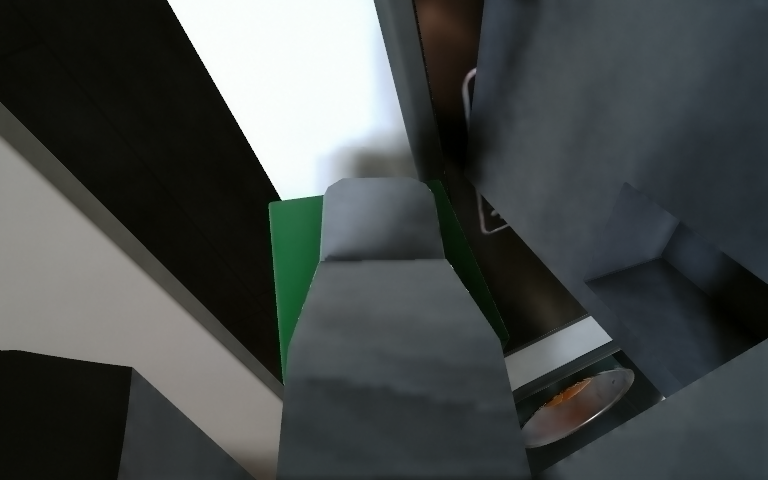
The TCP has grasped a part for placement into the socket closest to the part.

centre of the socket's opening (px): (681, 307)
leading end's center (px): (459, 284)
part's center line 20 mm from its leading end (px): (367, 301)
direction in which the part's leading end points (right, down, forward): [0.97, -0.15, 0.17]
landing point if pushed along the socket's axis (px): (568, 251)

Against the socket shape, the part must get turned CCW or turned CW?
CCW

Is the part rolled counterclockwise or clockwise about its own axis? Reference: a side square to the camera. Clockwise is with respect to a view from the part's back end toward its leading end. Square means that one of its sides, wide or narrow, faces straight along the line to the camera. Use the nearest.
counterclockwise

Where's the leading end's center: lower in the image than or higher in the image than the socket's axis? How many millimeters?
higher, 16.7 mm

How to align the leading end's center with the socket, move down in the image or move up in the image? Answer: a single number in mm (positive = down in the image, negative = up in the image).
16.7

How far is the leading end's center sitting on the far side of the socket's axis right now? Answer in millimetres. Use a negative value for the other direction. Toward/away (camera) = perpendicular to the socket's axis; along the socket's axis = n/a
22.3

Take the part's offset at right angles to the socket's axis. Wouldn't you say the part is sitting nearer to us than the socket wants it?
No

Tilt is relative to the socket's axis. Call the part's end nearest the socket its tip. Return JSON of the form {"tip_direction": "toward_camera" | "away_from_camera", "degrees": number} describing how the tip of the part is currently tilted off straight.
{"tip_direction": "toward_camera", "degrees": 2.5}

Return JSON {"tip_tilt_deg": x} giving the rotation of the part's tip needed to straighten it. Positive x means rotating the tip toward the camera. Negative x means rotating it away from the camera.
{"tip_tilt_deg": -2.5}

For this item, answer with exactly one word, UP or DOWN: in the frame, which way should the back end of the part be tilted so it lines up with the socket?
DOWN

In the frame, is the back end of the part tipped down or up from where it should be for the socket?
up
